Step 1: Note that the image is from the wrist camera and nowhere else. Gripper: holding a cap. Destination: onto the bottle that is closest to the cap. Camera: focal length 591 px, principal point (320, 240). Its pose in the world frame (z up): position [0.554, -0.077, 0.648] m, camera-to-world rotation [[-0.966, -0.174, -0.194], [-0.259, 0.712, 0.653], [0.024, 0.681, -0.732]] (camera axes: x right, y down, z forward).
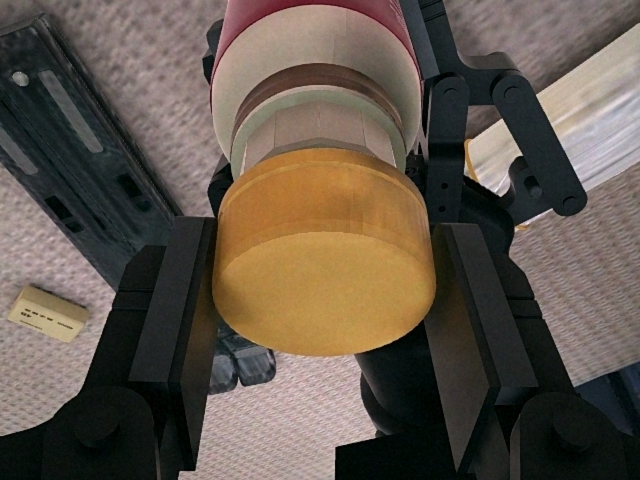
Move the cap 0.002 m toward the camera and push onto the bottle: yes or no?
No. That move goes the wrong way. Tilt the cap's tail end 7 degrees toward the camera, pivoting on its leading end. Shift the cap 0.002 m away from the camera. Then guide it straight on.

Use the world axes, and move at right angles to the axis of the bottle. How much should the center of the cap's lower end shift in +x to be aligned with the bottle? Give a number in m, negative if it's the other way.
0.000

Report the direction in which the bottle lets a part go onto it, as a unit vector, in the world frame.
[0.00, 0.00, -1.00]

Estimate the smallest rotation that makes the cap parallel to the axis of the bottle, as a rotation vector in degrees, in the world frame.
[7, 1, 0]

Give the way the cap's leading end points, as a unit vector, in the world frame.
[0.02, -0.12, -0.99]

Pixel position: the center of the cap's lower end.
(322, 226)

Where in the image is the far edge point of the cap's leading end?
(325, 287)

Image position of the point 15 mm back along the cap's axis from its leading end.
(323, 289)

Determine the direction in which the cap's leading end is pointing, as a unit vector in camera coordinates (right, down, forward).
[-0.01, -0.76, 0.65]

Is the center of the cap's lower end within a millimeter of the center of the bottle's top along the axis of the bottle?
no

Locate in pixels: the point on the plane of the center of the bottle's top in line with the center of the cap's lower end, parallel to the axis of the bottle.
(321, 201)
